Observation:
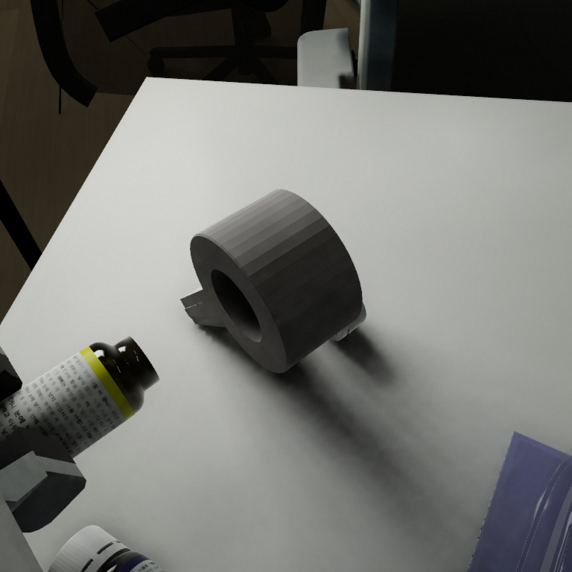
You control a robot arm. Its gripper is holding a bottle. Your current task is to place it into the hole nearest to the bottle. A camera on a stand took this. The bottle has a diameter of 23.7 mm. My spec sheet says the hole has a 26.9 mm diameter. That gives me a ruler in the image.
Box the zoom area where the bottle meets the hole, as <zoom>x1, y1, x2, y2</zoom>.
<zoom>0, 150, 340, 490</zoom>
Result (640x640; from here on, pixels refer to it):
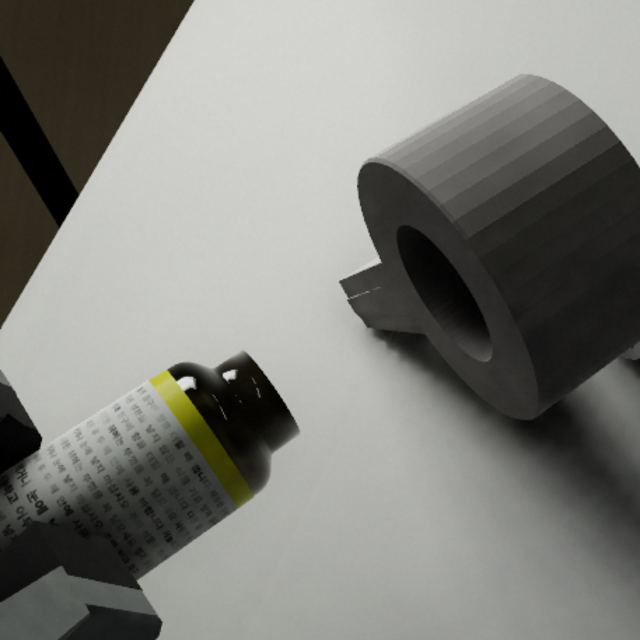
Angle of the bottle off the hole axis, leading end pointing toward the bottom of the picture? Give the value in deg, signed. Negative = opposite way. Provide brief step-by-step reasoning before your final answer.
Leading end at (271, 392)
30 mm back along its center line: (94, 511)
If it were straight, that would be at (92, 507)
The difference has a component of 3.8 px toward the bottom of the picture
At about 6.86 px/mm, that's 3.8 / 6.86 = 0.6 mm
Its back end leans asin(0.6 / 30) = 1° that way, so its leading end points toward the top of the picture
=> -1
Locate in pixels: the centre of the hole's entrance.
(443, 294)
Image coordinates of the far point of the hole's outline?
(425, 305)
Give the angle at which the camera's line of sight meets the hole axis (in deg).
74
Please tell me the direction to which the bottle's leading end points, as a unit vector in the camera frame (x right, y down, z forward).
[0.76, -0.53, 0.37]
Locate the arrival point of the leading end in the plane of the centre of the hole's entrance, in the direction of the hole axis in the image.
(437, 284)
